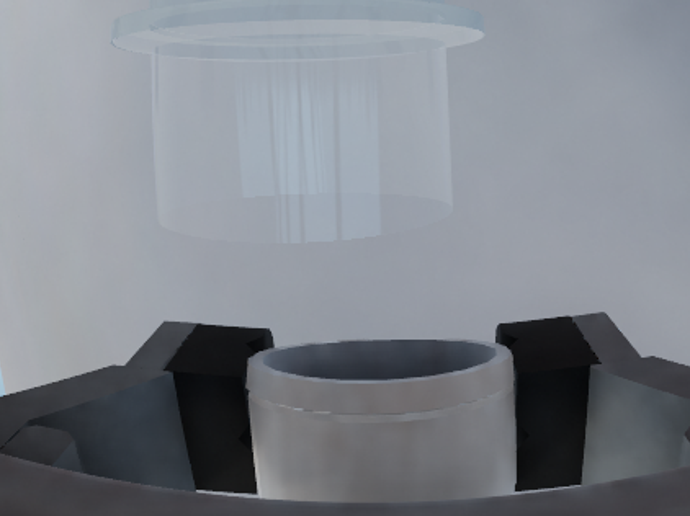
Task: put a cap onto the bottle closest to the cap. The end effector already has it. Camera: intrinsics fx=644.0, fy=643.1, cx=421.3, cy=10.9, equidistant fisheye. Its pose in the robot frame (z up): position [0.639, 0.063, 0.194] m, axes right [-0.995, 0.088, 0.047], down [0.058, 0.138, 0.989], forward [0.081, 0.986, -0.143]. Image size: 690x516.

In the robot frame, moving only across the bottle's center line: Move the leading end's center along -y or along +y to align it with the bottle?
-y
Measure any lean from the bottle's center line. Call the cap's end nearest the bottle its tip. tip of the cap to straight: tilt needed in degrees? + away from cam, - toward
-12°
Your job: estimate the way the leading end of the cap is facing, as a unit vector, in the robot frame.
[0.02, 0.21, -0.98]
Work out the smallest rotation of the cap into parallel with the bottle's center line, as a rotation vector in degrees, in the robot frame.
[-12, 1, 0]
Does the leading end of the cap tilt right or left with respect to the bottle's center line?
Right
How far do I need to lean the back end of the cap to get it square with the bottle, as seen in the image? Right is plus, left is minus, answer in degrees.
2°
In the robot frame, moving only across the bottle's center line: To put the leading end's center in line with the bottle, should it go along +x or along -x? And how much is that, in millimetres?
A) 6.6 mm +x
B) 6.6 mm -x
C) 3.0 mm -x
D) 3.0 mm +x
D
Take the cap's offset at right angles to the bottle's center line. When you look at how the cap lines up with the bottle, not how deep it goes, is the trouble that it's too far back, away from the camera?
Yes
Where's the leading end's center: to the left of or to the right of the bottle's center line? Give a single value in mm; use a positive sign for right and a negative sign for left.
6.5
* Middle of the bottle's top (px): (298, 50)
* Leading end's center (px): (379, 356)
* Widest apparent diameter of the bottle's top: 369 px
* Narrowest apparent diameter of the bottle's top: 35 px
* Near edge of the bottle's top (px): (283, 28)
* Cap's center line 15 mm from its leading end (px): (385, 471)
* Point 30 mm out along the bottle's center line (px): (317, 372)
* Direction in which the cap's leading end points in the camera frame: [-0.05, -0.94, 0.35]
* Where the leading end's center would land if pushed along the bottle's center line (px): (364, 60)
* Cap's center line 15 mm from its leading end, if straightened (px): (387, 460)
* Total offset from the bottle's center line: 17.0 mm
